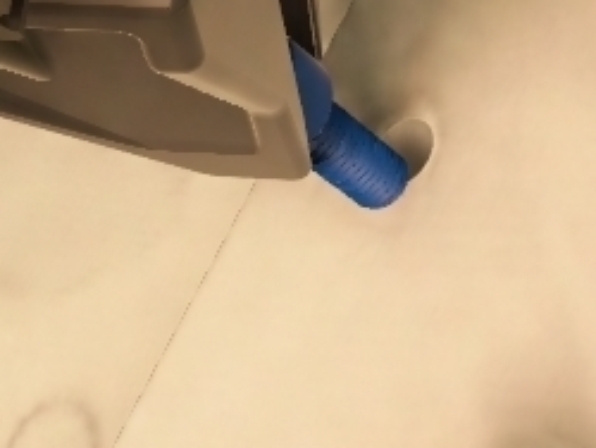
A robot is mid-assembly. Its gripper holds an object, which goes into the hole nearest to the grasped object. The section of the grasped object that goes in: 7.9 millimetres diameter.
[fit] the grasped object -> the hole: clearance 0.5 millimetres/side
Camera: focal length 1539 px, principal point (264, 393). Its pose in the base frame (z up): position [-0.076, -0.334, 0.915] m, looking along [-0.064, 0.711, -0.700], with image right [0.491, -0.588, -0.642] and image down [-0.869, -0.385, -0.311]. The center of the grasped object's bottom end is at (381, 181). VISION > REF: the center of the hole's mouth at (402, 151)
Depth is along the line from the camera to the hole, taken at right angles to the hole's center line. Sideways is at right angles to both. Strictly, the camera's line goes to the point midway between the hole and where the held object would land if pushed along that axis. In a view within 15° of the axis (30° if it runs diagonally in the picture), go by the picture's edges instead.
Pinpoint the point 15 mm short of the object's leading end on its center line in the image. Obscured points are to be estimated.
(313, 128)
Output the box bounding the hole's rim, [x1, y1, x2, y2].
[373, 118, 432, 184]
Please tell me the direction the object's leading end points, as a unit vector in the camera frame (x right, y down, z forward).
[0.58, 0.30, 0.75]
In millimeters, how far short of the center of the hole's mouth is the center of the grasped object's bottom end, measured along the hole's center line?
1.6 mm
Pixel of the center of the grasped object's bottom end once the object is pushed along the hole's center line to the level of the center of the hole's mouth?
(388, 186)
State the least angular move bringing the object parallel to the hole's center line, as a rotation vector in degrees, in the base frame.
[-4, -2, 0]
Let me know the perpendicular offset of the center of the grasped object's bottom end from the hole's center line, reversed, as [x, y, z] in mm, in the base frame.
[4.7, 0.9, 0.0]
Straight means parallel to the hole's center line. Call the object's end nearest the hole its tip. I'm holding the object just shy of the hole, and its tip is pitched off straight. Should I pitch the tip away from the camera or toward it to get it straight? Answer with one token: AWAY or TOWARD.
TOWARD
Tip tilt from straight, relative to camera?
4° away from the camera.
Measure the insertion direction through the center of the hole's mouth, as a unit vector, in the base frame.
[0.00, 0.00, -1.00]
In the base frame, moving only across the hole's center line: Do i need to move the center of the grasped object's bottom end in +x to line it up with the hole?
Yes
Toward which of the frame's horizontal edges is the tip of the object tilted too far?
Toward the bottom edge
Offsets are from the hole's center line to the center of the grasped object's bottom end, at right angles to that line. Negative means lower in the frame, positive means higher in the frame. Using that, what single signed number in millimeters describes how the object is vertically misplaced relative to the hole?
-4.5 mm
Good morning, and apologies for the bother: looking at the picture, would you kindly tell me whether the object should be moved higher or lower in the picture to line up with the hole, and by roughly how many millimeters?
Higher, by 4.5 mm
